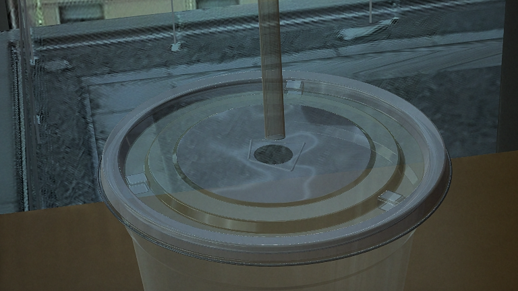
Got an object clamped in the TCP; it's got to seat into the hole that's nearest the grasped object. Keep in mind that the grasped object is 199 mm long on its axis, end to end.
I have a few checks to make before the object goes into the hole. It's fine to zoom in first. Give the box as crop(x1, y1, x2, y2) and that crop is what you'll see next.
crop(200, 10, 370, 180)
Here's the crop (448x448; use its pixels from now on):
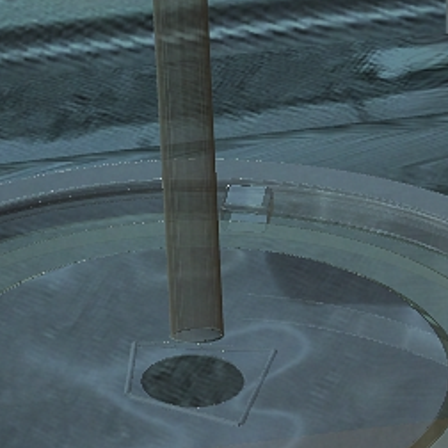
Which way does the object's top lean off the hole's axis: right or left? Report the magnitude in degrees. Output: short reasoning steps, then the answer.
Bottom at (197, 336)
30 mm back along its center line: (183, 67)
If it were straight, that would be at (188, 89)
The difference has a component of 4.0 px left
At about 9.42 px/mm, that's 4.0 / 9.42 = 0.4 mm
Its top leans asin(0.4 / 30) = 1° that way, so its bottom points right
=> 1° left
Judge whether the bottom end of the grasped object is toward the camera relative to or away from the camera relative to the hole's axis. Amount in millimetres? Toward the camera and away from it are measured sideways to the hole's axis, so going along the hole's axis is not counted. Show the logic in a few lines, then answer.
Bottom at (197, 336), hole at (206, 376)
Gap along the axis ≈ 2.8 mm
Pushed straight in, it lands at (198, 358)
Its miss has a component of 18.6 px away from the camera
Scale that way ≈ 4.61 px/mm
Offset = 18.6 / 4.61 = 4.0 mm
=> 4.0 mm away
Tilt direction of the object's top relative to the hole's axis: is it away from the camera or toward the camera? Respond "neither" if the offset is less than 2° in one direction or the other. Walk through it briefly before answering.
If it were straight, the object would be seen about 60° from end-on
It's seen about 74° from end-on
Its top leans 74 - 60 = 14° away from the camera, so its bottom points toward the camera
=> away
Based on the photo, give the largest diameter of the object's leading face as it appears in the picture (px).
55
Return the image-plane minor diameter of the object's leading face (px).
15
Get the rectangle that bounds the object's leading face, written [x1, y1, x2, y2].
[169, 328, 224, 343]
